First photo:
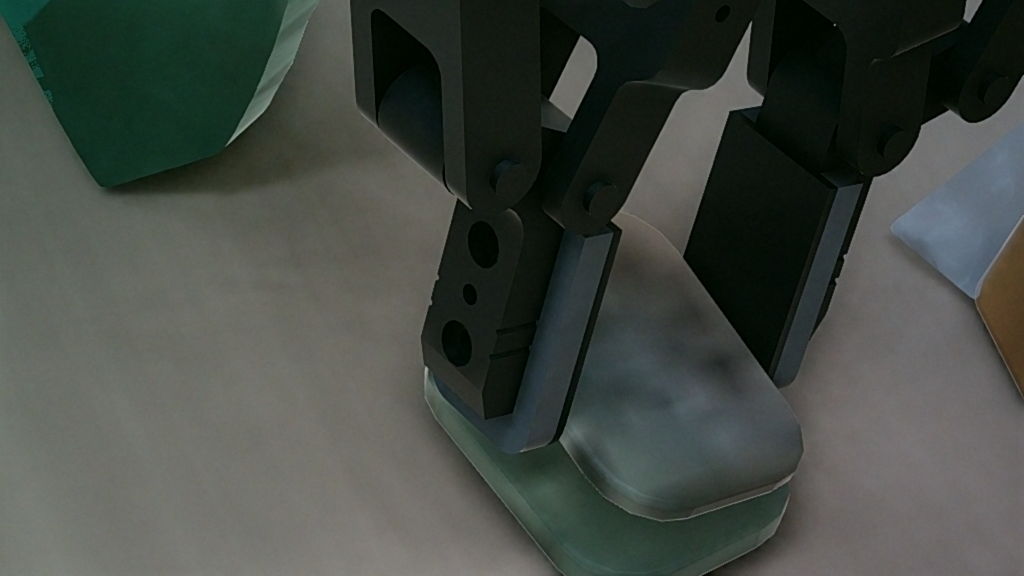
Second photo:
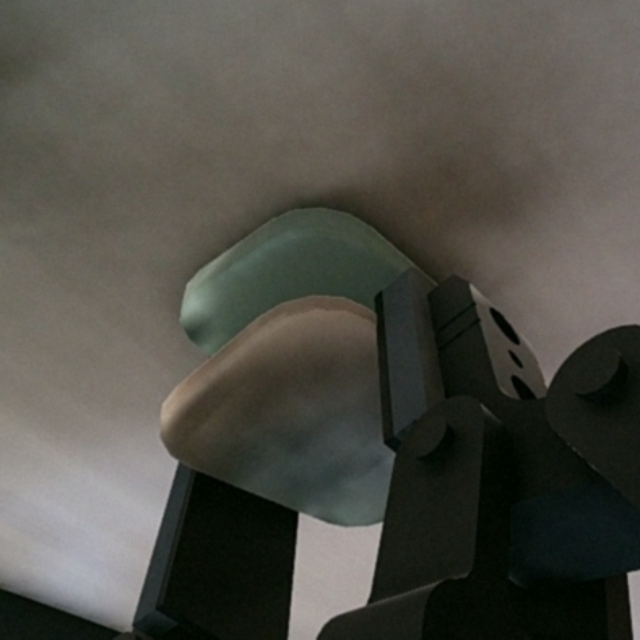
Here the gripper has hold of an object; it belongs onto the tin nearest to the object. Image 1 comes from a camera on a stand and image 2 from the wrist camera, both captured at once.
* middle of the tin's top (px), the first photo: (610, 421)
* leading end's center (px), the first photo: (625, 366)
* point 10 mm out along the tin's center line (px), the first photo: (622, 376)
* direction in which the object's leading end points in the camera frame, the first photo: [-0.40, 0.65, 0.64]
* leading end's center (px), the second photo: (340, 418)
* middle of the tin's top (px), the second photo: (344, 353)
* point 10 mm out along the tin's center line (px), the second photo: (341, 400)
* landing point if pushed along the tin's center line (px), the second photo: (344, 355)
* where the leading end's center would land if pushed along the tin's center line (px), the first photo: (610, 424)
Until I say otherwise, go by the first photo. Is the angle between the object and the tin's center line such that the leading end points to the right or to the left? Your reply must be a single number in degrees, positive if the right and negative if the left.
-14
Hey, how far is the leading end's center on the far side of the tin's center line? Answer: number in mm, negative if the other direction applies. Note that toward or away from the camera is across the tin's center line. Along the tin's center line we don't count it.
-0.7
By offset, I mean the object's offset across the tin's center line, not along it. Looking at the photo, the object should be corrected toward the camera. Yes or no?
No
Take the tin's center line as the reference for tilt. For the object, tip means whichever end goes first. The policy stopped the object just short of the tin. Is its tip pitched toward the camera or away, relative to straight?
Its tip is pitched toward the camera.
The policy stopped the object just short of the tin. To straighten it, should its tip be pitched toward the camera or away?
Its tip should be pitched away from the camera.
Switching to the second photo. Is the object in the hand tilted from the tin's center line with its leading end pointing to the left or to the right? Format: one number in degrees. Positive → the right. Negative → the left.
-14
